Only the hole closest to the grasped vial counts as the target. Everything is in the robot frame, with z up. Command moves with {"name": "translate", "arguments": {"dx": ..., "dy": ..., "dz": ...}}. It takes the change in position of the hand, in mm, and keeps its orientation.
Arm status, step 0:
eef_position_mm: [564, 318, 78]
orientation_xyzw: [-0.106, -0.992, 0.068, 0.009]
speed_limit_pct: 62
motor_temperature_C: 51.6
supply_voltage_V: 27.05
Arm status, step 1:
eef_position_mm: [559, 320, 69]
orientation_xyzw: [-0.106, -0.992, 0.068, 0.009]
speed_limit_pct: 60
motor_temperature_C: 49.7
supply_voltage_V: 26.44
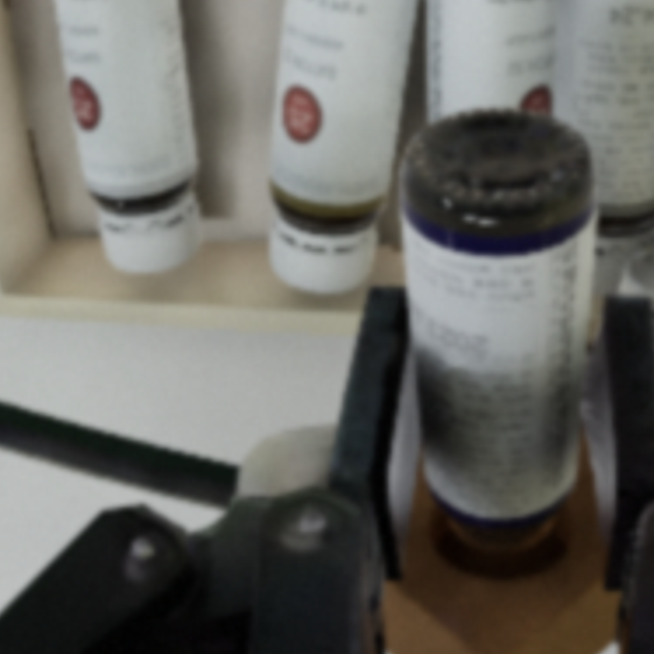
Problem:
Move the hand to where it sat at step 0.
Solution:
{"name": "translate", "arguments": {"dx": 5, "dy": -2, "dz": 9}}

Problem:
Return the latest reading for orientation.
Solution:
[-0.106, -0.992, 0.068, 0.009]
